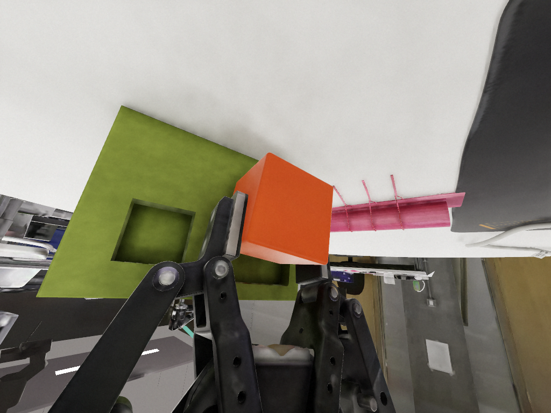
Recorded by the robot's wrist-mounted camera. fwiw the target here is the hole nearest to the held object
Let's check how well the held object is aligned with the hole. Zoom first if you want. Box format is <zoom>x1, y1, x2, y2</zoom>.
<zoom>120, 140, 350, 370</zoom>
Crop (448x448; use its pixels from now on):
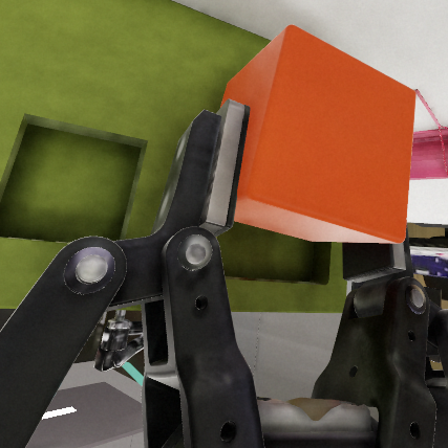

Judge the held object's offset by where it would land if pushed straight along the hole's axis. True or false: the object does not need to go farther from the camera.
False

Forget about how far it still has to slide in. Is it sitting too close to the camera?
Yes

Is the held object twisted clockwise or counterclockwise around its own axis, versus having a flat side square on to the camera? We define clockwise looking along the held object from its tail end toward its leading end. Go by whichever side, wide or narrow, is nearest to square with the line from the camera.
Clockwise

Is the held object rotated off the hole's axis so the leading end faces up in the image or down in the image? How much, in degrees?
1 degree down

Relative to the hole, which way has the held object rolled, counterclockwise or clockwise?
Clockwise

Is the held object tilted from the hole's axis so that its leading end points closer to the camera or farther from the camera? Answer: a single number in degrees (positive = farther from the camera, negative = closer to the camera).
+1

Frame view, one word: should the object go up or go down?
down

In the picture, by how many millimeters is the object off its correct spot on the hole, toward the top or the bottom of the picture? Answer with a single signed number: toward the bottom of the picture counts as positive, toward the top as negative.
-21 mm
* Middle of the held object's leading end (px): [270, 162]
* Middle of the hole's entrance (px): [281, 214]
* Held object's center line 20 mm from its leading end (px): [296, 152]
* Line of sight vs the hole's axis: 29 degrees

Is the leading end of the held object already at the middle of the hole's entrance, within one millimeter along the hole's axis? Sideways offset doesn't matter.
No
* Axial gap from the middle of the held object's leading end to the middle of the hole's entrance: 9 mm
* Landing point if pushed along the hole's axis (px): [259, 165]
